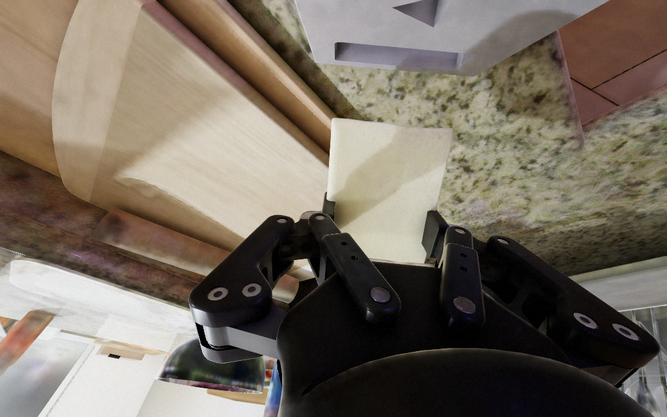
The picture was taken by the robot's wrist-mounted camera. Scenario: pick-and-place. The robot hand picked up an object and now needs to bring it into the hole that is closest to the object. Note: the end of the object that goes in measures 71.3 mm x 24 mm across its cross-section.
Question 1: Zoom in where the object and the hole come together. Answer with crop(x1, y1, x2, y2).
crop(300, 0, 650, 350)
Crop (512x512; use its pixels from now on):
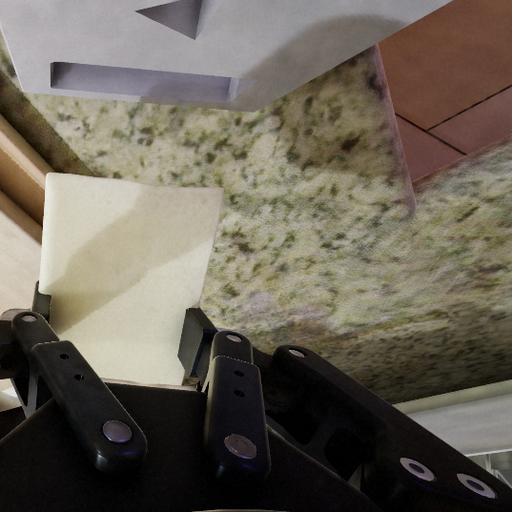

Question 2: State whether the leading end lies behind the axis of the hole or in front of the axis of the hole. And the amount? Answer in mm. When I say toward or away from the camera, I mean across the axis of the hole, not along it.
behind, 5 mm

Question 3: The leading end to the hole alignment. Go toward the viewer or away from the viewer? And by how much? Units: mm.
toward, 5 mm

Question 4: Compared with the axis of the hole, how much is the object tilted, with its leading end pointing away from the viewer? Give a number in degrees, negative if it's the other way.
-1

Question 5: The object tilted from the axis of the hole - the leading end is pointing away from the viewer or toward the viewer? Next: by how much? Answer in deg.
toward, 1 degree

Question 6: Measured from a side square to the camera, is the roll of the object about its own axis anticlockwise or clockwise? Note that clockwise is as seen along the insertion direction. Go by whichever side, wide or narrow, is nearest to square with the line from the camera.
clockwise

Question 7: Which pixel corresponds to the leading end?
[130, 181]

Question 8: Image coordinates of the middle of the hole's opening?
[145, 83]

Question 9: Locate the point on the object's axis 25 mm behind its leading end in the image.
[122, 242]

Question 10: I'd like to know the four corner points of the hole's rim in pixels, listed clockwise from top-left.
[48, 60], [261, 78], [226, 103], [51, 88]

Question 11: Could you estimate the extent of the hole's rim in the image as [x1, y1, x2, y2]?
[48, 60, 261, 103]

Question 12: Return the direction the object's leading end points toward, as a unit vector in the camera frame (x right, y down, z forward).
[0.09, -0.96, -0.27]

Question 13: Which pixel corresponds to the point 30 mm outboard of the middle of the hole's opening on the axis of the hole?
[132, 168]

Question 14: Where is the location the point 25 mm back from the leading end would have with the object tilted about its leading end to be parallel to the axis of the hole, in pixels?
[121, 242]

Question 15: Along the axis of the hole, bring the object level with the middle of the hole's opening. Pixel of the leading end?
[144, 89]

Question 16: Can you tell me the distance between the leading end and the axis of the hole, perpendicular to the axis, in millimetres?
5 mm
